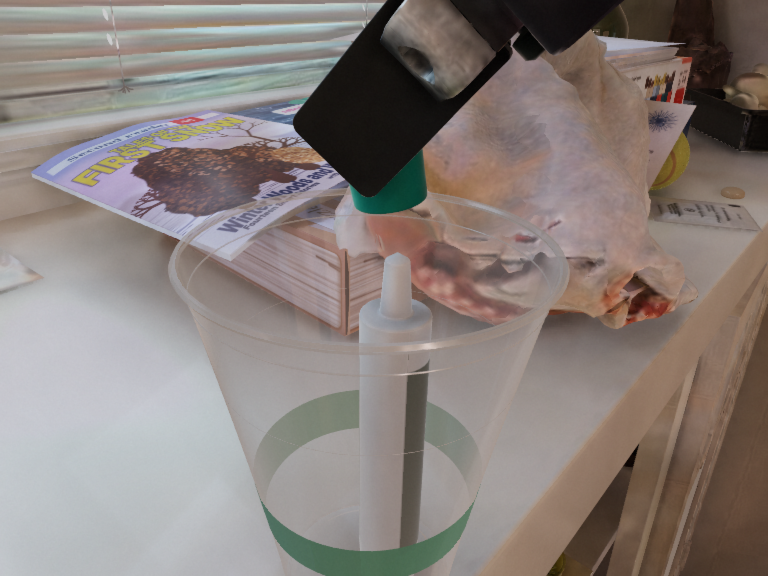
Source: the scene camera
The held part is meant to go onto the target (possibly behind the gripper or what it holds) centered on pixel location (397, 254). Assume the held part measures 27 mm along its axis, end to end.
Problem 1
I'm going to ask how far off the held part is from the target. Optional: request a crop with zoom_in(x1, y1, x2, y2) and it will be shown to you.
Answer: zoom_in(330, 160, 460, 290)
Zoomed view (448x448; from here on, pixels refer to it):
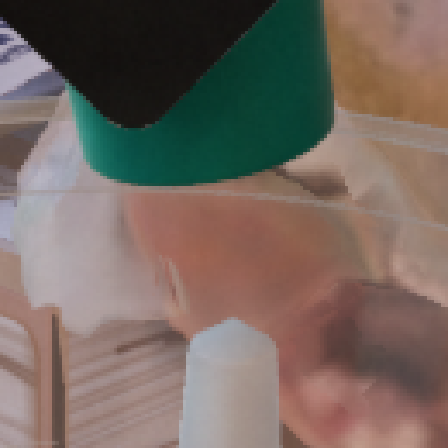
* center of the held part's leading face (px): (210, 141)
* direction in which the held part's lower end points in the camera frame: [0.17, 0.89, 0.42]
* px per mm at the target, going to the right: 14.8
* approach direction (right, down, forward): [-0.02, 0.89, 0.45]
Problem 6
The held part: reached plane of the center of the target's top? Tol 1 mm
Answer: no
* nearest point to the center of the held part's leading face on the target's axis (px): (239, 141)
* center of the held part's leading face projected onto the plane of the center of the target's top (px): (205, 325)
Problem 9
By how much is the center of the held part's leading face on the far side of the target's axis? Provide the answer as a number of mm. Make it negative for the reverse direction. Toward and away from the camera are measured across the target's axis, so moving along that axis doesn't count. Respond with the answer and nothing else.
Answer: 0
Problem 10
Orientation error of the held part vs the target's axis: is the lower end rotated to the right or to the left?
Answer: right
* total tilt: 11°
